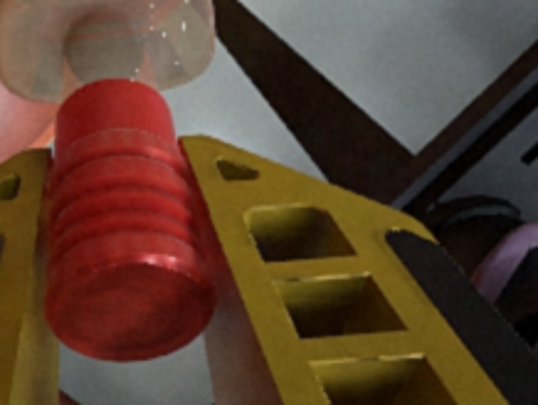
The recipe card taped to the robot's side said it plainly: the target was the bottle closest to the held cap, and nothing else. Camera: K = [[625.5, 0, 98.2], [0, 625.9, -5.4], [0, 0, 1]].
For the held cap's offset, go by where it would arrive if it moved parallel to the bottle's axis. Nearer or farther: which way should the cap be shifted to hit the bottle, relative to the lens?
Nearer
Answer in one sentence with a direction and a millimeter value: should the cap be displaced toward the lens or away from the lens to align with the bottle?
It should be displaced 2 mm toward the lens.
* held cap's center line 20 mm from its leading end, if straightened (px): [120, 178]
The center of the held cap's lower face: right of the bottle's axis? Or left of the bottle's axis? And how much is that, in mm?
0 mm
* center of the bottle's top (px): [110, 99]
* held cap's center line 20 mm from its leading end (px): [121, 212]
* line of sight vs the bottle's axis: 22 degrees
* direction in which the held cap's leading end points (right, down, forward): [-0.04, -0.50, 0.87]
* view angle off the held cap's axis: 42 degrees
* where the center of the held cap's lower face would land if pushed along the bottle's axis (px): [112, 109]
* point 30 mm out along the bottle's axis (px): [119, 179]
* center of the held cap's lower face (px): [113, 122]
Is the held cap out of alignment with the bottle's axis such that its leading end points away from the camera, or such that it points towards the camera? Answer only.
towards
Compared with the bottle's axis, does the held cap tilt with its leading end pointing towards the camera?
yes
